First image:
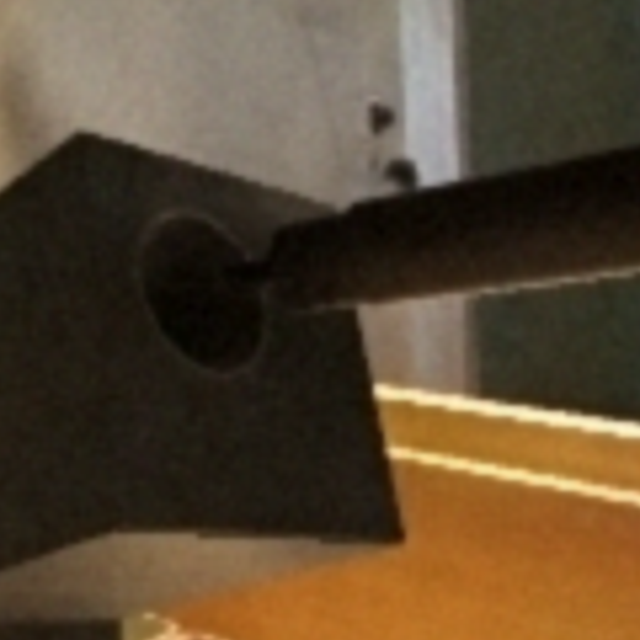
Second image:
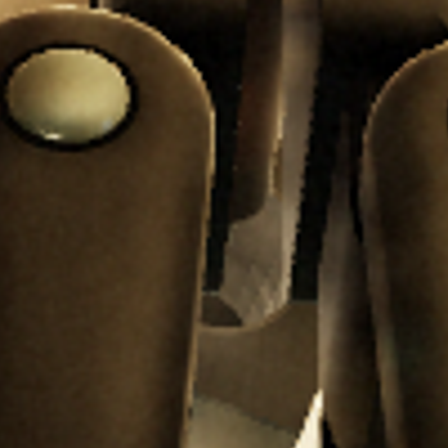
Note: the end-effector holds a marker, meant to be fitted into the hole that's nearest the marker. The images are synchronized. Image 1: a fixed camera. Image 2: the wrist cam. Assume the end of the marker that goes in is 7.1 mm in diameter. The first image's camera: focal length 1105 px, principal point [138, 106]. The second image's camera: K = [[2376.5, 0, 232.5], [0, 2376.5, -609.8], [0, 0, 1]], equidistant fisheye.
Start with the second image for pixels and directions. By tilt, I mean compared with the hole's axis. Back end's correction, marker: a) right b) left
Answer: a

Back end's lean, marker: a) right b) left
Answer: b

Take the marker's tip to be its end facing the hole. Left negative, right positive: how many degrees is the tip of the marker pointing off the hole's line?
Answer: 10°

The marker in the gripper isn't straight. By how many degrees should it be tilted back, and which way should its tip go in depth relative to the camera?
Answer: 11°, tip away from the camera

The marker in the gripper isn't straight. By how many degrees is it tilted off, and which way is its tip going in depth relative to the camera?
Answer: 11°, tip toward the camera

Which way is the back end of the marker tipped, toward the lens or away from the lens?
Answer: Away from the lens
